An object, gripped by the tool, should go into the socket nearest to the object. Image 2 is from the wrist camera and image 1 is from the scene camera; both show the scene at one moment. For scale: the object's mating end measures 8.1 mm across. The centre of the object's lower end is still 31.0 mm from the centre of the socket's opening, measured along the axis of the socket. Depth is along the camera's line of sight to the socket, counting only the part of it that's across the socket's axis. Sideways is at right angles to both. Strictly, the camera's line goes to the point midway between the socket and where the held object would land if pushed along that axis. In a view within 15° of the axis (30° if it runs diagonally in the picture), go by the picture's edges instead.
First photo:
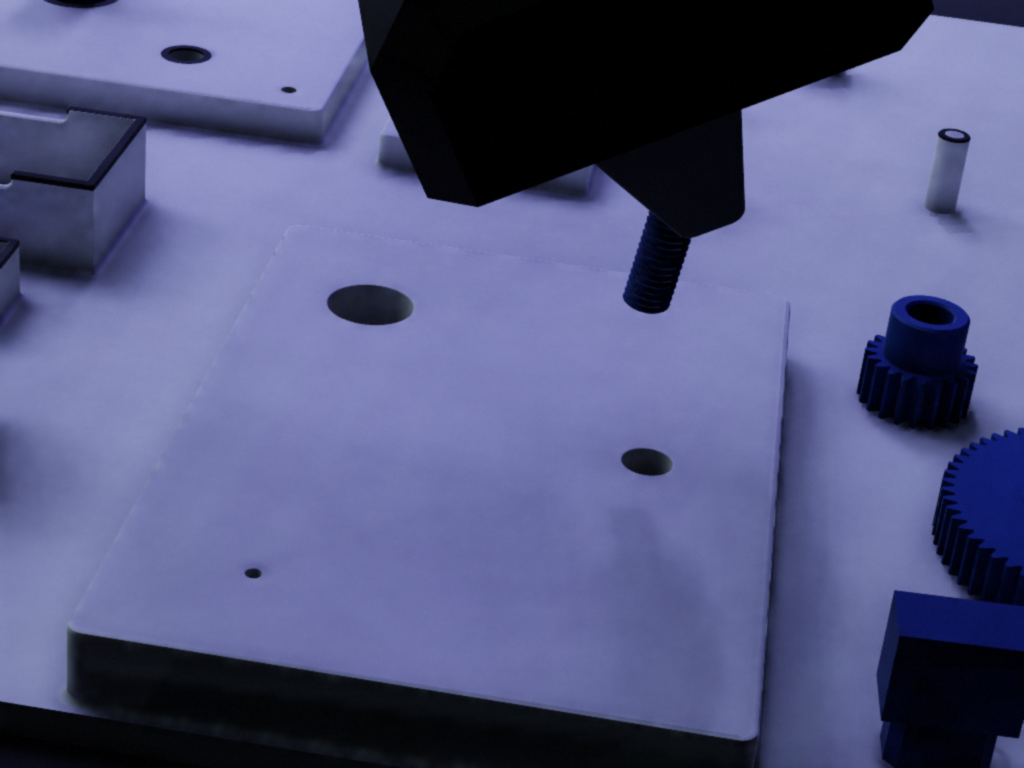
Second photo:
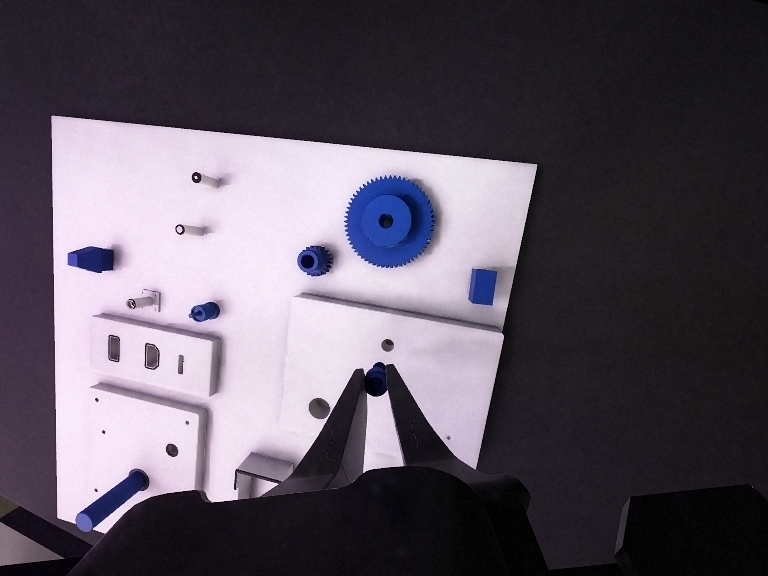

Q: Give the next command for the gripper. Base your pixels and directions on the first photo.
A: Swing the object's back end 8 degrees to the left and 5 degrees away from the viewer, pivoting on its leading end. Shift the object 4.1 mm to the right. Then guide it straight in.
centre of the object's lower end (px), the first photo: (645, 301)
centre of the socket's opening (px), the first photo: (647, 461)
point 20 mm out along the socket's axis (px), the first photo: (661, 362)
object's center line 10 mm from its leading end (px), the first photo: (661, 252)
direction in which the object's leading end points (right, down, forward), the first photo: [-0.23, 0.80, 0.56]
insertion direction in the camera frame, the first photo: [-0.09, 0.87, 0.48]
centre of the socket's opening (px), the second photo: (387, 345)
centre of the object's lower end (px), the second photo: (379, 368)
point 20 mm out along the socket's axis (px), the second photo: (383, 355)
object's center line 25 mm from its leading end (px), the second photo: (376, 381)
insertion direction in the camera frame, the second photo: [0.15, -0.11, 0.98]
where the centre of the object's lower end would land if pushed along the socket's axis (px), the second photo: (386, 350)
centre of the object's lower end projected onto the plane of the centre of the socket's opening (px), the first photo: (624, 457)

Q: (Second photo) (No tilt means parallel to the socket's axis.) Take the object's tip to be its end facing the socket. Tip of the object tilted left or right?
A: Left
